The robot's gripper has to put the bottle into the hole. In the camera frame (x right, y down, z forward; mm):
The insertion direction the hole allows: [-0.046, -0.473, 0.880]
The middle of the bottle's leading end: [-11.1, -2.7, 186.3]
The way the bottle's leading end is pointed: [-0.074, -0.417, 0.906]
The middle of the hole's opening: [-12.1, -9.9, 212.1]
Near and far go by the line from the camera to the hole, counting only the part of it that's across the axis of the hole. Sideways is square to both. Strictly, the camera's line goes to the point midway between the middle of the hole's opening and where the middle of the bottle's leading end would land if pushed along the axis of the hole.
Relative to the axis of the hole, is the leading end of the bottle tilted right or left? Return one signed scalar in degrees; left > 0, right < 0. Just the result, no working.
1
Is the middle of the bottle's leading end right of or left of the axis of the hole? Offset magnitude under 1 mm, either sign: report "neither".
neither
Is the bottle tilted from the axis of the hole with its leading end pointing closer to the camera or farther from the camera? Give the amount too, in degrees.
farther, 4°
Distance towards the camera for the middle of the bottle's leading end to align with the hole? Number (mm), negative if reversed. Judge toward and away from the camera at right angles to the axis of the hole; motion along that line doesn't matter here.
-6
